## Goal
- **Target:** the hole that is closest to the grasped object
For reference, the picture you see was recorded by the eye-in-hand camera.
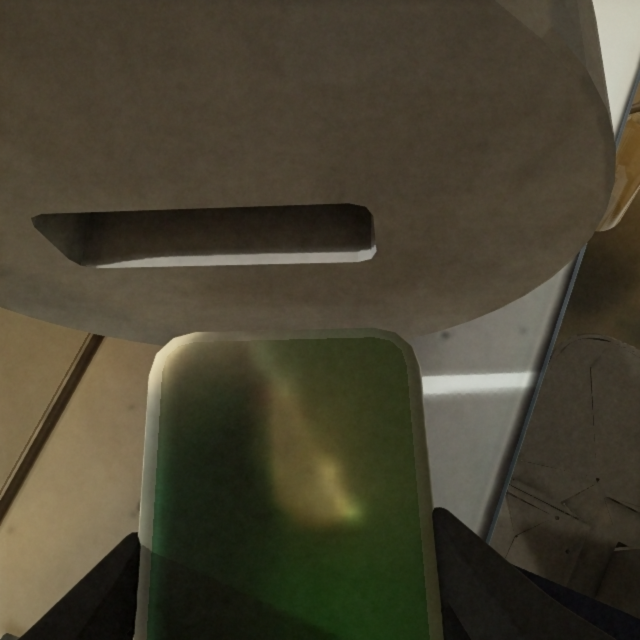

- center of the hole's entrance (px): [208, 239]
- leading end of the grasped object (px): [285, 338]
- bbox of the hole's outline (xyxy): [20, 202, 377, 268]
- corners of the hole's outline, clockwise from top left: [20, 214], [372, 202], [377, 261], [78, 268]
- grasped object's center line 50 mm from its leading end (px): [290, 633]
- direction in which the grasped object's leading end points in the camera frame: [-0.03, -0.93, 0.37]
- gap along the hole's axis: 7.0 mm
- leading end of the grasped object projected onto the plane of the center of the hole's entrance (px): [287, 303]
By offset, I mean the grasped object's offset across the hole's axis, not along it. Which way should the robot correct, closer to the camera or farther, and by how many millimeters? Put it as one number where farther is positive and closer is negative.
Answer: -23.8 mm
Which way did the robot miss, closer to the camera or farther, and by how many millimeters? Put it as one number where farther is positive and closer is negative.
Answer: +23.8 mm
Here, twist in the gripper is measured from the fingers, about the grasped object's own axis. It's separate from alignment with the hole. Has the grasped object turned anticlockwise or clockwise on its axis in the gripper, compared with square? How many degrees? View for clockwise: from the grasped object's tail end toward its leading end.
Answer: anticlockwise, 1.4°
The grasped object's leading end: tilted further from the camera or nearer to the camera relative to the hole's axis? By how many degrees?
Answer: further, 1.1°
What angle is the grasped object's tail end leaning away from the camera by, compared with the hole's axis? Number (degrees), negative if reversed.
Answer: -1.1
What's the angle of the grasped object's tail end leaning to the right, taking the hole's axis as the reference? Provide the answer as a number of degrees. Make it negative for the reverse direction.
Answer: 3.5
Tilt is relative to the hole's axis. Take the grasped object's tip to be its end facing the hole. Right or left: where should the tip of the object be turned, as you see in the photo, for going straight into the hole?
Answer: right
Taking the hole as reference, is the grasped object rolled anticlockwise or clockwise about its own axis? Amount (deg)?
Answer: clockwise, 7.4°
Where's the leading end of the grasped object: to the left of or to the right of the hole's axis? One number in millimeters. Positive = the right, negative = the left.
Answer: 14.3
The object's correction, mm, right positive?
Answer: -14.3 mm
